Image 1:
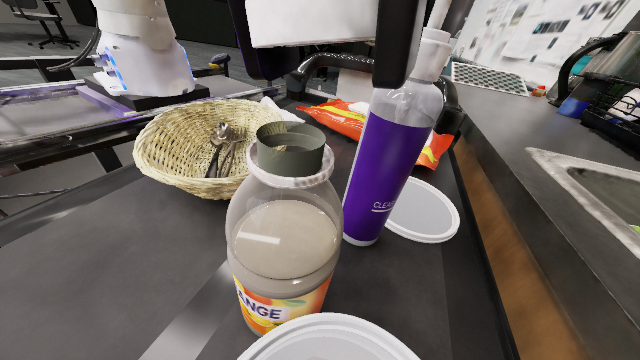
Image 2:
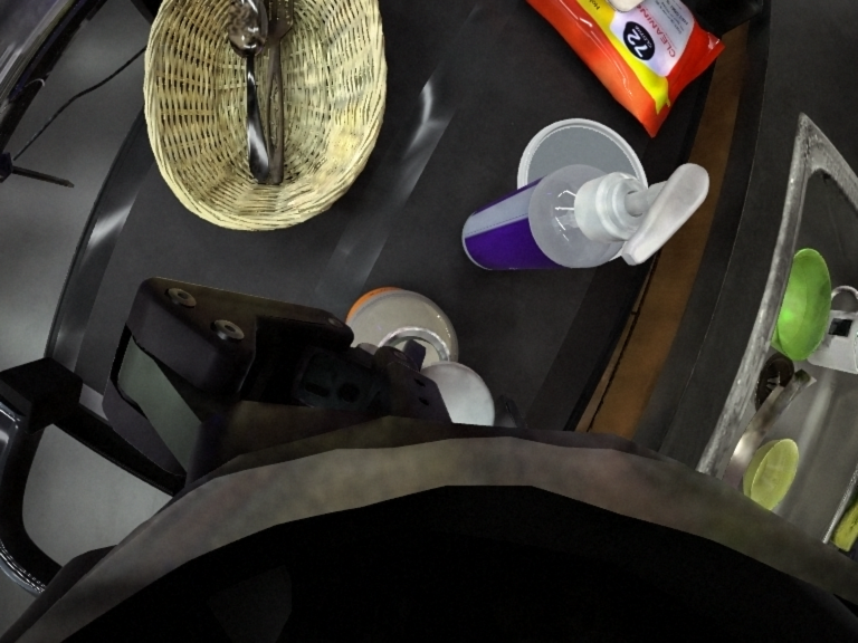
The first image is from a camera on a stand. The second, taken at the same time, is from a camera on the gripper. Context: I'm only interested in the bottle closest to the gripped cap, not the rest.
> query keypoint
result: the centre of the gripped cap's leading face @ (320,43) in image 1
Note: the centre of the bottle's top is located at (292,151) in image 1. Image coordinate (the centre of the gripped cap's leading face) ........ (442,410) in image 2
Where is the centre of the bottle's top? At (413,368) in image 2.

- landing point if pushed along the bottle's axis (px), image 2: (426,385)
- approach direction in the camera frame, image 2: [-0.16, -0.10, 0.98]
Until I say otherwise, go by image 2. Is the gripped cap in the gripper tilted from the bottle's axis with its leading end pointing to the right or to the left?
right
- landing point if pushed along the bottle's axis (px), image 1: (307,163)
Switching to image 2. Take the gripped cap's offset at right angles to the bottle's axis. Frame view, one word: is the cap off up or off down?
down
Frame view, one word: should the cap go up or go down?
up
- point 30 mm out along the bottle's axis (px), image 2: (424,385)
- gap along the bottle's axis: 37 mm
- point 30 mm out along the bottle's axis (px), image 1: (297,67)
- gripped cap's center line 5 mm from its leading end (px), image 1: (319,19)
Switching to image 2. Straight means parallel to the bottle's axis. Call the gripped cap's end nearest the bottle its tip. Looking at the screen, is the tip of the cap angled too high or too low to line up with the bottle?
Too low
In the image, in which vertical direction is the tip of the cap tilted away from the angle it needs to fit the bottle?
Down
